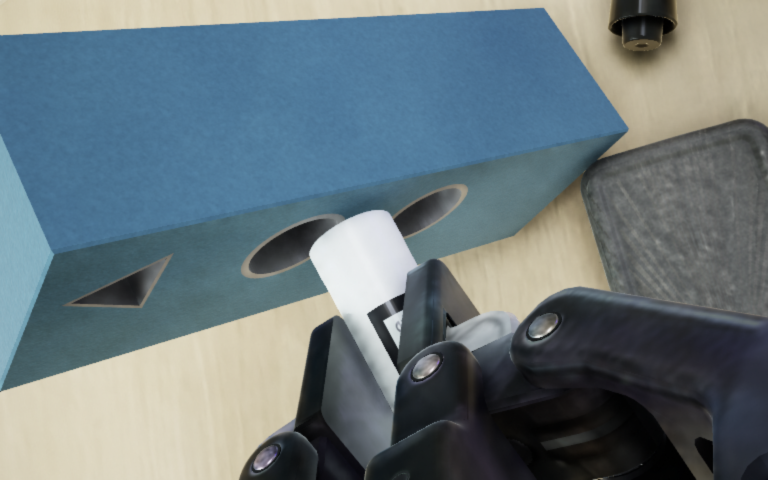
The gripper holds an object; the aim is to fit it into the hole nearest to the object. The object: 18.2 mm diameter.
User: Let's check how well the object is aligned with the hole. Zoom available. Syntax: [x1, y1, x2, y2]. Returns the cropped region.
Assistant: [220, 110, 510, 400]
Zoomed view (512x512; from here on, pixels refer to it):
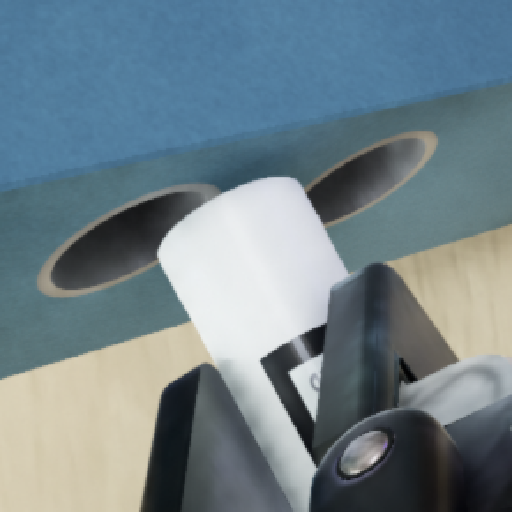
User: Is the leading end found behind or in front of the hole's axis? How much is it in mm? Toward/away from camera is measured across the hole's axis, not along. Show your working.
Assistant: Leading end at (228, 219), hole at (131, 241)
Gap along the axis ≈ 2.3 mm
Pushed straight in, it lands at (218, 202)
Its miss has a component of 7.7 px away from the viewer
Scale that way ≈ 2.95 px/mm
Offset = 7.7 / 2.95 = 2.6 mm
=> 2.6 mm behind
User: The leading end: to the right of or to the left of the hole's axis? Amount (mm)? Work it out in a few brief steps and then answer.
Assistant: Leading end at (228, 219), hole at (131, 241)
Gap along the axis ≈ 2.3 mm
Pushed straight in, it lands at (218, 202)
Its miss has a component of 95.8 px to the right
Scale that way ≈ 8.88 px/mm
Offset = 95.8 / 8.88 = 10.8 mm
=> 10.8 mm right
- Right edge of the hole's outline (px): (208, 199)
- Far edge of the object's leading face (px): (237, 241)
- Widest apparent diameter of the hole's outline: 177 px
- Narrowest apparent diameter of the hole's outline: 59 px
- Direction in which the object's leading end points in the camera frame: [-0.46, -0.84, 0.30]
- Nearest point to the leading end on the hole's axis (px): (140, 258)
